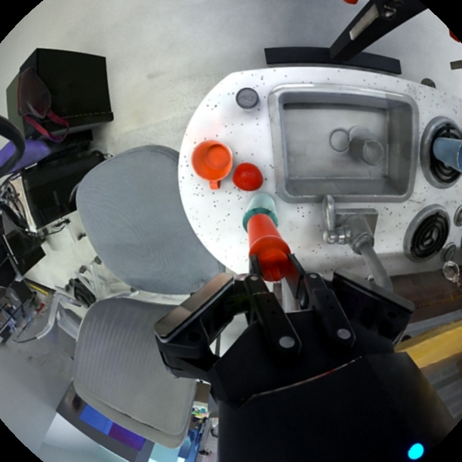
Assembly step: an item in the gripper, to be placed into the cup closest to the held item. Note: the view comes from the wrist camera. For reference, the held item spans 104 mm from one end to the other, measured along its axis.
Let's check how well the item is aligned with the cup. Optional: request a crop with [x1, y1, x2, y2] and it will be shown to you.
[210, 160, 340, 290]
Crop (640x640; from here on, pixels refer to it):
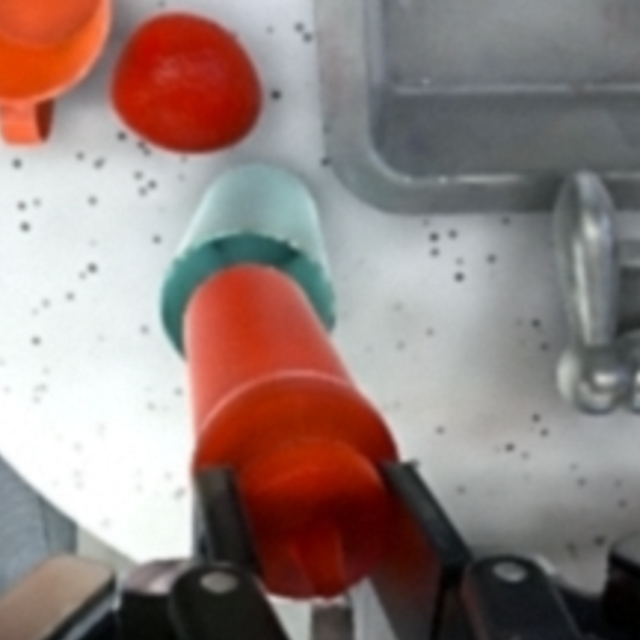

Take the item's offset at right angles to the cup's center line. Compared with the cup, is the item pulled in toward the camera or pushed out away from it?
Pulled in

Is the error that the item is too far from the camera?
No

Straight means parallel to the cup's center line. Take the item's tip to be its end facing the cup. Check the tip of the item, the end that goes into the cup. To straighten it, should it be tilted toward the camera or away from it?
Toward the camera

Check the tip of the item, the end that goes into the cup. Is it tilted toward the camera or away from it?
Away from it
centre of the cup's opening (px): (246, 311)
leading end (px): (247, 323)
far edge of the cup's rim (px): (237, 383)
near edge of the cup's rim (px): (256, 234)
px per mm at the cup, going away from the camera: 3.3
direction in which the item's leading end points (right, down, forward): [0.01, -0.41, 0.91]
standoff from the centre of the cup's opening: 28 mm
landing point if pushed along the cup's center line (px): (253, 273)
